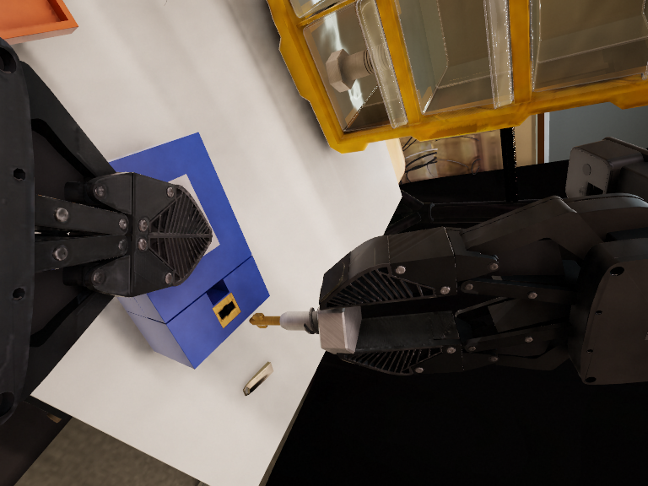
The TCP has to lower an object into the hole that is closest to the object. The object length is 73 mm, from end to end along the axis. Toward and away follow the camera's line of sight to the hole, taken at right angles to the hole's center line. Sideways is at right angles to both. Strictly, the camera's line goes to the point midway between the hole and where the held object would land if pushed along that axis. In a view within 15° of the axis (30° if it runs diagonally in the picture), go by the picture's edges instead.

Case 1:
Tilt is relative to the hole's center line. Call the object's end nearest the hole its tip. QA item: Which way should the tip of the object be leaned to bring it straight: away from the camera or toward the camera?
The tip should be leaned 11° away from the camera.

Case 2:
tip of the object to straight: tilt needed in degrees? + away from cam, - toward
+11°

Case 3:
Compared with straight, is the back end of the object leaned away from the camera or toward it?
Away from the camera

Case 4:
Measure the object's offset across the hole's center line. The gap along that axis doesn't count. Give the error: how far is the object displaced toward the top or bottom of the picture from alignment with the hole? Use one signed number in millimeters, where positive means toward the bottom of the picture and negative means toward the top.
+3.1 mm

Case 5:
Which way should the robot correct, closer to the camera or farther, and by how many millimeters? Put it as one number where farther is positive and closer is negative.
-6.3 mm

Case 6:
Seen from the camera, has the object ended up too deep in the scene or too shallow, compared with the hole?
Too deep

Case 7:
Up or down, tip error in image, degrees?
Down 11°

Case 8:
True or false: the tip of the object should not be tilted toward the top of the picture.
False
